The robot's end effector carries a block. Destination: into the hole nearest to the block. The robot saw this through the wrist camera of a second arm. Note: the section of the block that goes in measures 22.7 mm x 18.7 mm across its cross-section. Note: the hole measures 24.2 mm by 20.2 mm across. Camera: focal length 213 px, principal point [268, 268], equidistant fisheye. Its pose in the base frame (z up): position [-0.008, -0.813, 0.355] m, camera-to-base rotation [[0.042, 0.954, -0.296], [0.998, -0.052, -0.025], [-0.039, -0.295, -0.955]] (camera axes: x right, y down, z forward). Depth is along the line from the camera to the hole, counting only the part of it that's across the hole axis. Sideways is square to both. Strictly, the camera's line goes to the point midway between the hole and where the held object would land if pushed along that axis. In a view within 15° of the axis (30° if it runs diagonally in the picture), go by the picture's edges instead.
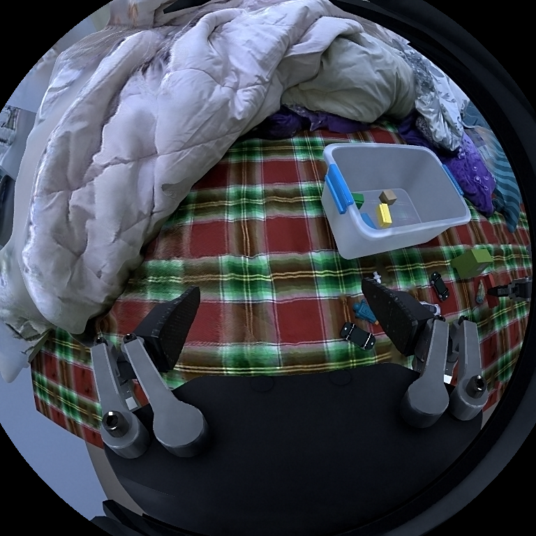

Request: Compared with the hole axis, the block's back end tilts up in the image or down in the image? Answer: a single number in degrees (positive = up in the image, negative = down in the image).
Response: -8
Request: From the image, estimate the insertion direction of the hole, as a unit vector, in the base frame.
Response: [-0.96, 0.00, -0.28]
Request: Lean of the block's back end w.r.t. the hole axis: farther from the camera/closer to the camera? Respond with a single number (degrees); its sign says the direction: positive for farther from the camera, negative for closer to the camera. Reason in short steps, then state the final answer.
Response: If it were straight, the block would be seen about 76° from end-on
It's seen about 81° from end-on
Its back end leans 81 - 76 = 5° farther from the camera, so its leading end points closer to the camera
Final answer: +5
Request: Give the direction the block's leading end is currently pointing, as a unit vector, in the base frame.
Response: [-0.99, 0.00, -0.13]
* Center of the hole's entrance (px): [482, 266]
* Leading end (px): [486, 275]
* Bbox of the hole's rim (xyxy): [476, 263, 487, 270]
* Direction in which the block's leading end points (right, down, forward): [-0.03, -0.91, 0.41]
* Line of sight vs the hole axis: 74°
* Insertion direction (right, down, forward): [-0.03, -0.83, 0.55]
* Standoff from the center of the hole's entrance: 23.2 mm
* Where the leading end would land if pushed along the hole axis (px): [482, 266]
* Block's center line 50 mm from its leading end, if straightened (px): [495, 297]
